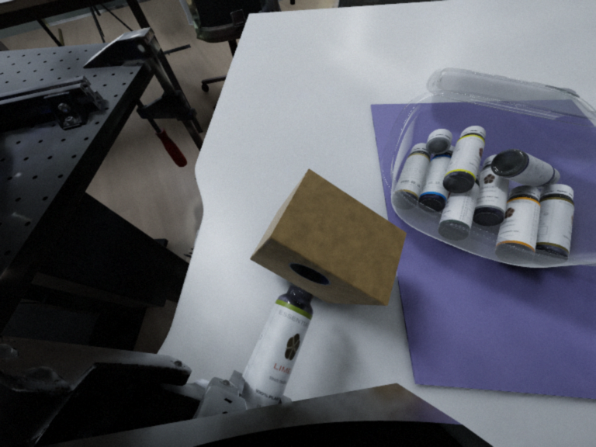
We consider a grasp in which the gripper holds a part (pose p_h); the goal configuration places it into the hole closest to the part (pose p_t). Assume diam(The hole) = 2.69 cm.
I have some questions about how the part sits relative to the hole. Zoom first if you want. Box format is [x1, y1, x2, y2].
[190, 207, 430, 447]
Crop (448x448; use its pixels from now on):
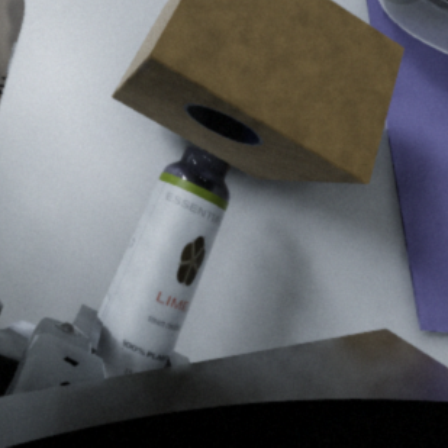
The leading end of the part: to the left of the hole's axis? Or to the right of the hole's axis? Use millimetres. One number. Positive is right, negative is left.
0
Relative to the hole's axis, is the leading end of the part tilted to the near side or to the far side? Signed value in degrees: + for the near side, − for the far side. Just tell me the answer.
+1
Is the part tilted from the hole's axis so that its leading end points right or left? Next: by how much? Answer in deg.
left, 1°
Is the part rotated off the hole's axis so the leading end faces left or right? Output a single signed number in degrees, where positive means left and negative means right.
+1
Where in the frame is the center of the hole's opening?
(222, 125)
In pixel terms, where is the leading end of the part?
(207, 156)
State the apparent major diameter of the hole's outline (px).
80 px
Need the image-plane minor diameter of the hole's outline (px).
21 px
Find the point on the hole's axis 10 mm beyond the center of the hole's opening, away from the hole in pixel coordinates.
(210, 152)
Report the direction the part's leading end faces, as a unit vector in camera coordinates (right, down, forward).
[0.40, -0.82, 0.41]
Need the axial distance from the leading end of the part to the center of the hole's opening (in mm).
11 mm
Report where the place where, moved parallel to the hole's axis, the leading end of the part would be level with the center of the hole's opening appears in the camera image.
(221, 126)
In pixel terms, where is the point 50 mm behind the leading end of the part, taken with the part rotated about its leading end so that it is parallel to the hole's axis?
(134, 321)
